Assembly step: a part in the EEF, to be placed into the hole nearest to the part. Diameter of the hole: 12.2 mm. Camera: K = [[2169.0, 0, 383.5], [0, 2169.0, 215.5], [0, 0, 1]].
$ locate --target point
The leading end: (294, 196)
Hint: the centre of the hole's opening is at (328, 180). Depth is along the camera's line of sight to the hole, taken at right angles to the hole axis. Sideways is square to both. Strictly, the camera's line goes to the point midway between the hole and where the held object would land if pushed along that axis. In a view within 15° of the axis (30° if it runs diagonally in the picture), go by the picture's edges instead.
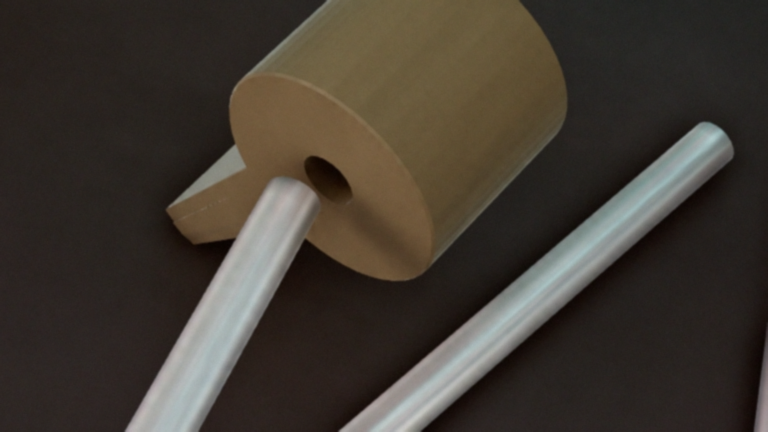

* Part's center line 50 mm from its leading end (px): (182, 394)
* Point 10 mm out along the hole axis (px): (295, 212)
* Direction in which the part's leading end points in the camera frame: [0.38, -0.72, 0.58]
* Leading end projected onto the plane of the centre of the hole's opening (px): (317, 174)
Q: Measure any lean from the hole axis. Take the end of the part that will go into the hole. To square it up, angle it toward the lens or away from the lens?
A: Toward the lens
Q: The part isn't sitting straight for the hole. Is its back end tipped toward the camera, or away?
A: Toward
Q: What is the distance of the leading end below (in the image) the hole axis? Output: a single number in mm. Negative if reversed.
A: -2.4
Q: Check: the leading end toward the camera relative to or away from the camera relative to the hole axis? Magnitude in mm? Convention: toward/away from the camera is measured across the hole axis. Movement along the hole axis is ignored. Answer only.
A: Away, 1.3 mm
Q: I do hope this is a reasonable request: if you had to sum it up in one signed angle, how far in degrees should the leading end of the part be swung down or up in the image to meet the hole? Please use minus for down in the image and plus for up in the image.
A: -13°
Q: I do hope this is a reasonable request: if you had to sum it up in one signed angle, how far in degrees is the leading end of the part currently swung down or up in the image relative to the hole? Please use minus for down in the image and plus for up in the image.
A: +13°
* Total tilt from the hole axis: 16°
